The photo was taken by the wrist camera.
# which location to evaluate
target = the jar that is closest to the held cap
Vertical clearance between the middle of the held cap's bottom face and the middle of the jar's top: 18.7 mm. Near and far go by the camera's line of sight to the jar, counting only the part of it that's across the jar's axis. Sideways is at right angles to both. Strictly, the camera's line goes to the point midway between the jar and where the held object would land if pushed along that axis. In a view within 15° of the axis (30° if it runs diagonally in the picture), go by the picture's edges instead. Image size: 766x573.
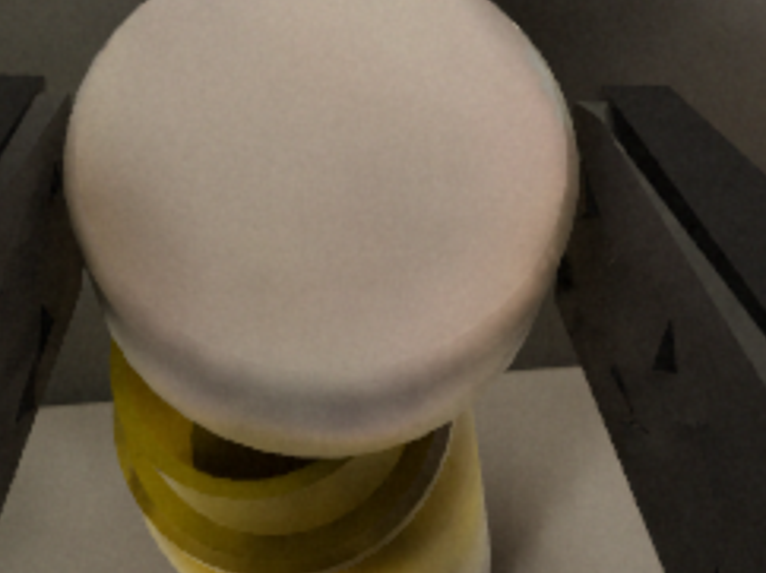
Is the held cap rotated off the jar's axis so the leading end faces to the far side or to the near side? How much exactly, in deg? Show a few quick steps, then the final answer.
Leading end at (316, 225)
10 mm back along its center line: (318, 157)
If it were straight, that would be at (291, 148)
The difference has a component of 17.8 px to the near side
At about 13.38 px/mm, that's 17.8 / 13.38 = 1.3 mm
Its top leans asin(1.3 / 10) = 7° that way, so its leading end points to the far side
=> Far side, 7°
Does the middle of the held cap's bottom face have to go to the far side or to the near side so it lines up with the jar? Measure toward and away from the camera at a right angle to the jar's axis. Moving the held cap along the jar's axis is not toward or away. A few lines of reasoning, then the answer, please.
Leading end at (316, 225), jar at (255, 337)
Gap along the axis ≈ 18.7 mm
Pushed straight on, it lands at (351, 333)
Its miss has a component of 35.8 px to the near side
Scale that way ≈ 11.2 px/mm
Offset = 35.8 / 11.2 = 3.2 mm
=> Far side
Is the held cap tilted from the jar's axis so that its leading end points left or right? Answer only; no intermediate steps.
Left
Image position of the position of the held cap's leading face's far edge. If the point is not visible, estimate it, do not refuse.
(241, 51)
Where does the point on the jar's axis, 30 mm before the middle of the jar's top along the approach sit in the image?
(159, 146)
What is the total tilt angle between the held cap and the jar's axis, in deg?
11°
